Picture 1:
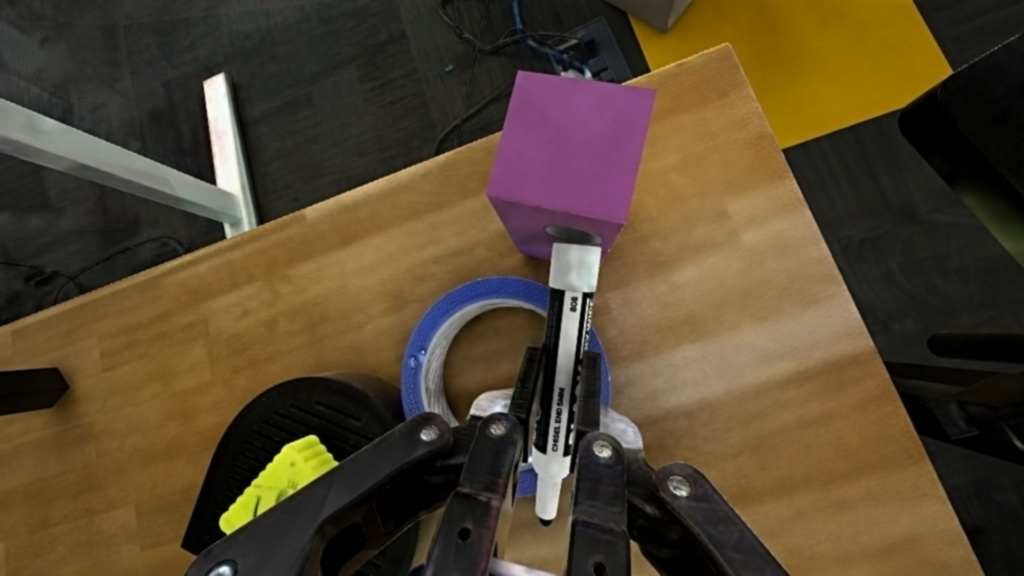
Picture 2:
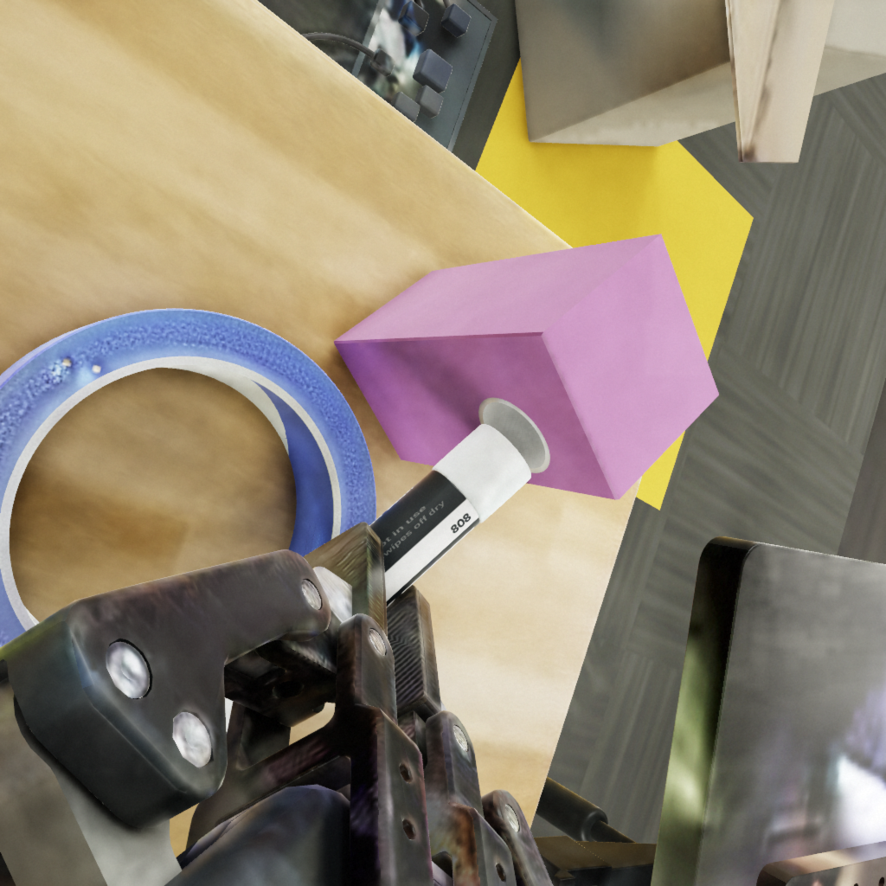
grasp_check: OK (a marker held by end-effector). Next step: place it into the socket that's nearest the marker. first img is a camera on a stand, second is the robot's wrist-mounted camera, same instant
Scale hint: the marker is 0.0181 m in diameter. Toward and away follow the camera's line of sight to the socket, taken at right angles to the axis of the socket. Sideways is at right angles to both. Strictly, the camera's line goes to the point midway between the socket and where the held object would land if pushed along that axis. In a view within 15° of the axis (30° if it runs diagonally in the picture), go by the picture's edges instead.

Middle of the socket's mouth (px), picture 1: (571, 235)
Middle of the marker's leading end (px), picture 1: (577, 245)
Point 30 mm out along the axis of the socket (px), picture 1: (552, 312)
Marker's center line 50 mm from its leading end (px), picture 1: (562, 371)
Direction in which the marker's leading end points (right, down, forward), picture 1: [0.10, -0.99, -0.12]
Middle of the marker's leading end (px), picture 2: (505, 451)
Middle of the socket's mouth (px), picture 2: (513, 436)
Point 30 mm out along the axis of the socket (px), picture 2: (428, 512)
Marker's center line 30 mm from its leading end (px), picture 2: (415, 532)
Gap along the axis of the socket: 0.28 cm
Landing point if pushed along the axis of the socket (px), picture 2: (513, 444)
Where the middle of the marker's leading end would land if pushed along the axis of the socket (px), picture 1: (578, 237)
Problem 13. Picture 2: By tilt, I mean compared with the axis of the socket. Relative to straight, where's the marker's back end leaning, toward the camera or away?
It's leaning away from the camera.
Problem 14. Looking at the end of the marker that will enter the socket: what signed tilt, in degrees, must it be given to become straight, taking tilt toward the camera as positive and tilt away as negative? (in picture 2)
-14°
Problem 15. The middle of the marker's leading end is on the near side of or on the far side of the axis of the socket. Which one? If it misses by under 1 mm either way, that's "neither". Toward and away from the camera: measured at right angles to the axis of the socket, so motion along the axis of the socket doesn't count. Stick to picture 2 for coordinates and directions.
Far side
